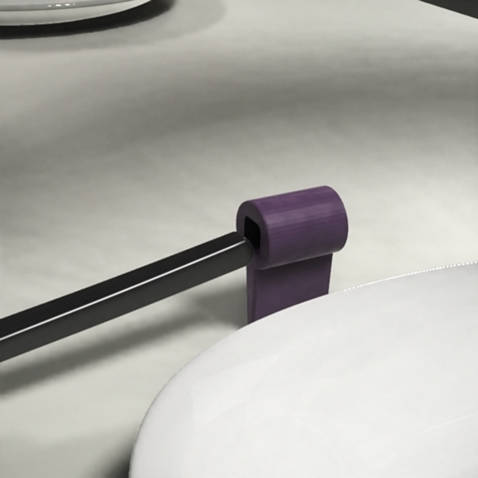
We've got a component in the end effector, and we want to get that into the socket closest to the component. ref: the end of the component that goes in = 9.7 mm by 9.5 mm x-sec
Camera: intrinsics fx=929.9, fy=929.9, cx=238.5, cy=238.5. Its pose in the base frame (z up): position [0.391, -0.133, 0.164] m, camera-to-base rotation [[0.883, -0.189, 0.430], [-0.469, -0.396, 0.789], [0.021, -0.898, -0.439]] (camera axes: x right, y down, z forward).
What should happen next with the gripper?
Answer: Swing the component's back end 8.1° toward the top of the picture, pivoting on its leading end. Shift the component 2.8 mm toward the top of the picture. Then guide it straight in.
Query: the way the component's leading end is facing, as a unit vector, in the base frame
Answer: [0.99, 0.06, 0.13]
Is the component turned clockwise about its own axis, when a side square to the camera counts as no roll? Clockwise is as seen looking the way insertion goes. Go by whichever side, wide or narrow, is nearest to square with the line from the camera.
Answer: Yes
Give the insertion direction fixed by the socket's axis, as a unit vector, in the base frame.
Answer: [1.00, 0.00, 0.00]
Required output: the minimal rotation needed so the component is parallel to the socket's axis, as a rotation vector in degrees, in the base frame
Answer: [0, 7, -3]
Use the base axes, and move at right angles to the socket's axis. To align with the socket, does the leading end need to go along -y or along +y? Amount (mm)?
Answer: +y, 1.5 mm
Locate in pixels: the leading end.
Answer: (248, 245)
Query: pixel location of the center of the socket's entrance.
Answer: (252, 235)
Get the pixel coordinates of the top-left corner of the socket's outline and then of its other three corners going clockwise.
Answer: (244, 213), (260, 226), (259, 257), (243, 243)
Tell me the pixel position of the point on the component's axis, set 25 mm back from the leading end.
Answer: (178, 272)
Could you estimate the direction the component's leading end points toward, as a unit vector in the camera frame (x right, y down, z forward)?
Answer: [0.85, -0.33, 0.41]
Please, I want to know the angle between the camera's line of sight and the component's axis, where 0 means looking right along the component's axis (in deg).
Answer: 65.1°
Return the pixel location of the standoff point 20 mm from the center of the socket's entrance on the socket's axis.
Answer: (194, 247)
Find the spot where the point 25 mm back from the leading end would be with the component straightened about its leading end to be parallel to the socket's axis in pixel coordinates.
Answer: (175, 261)
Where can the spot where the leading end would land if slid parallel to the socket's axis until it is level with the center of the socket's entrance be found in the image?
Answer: (254, 244)
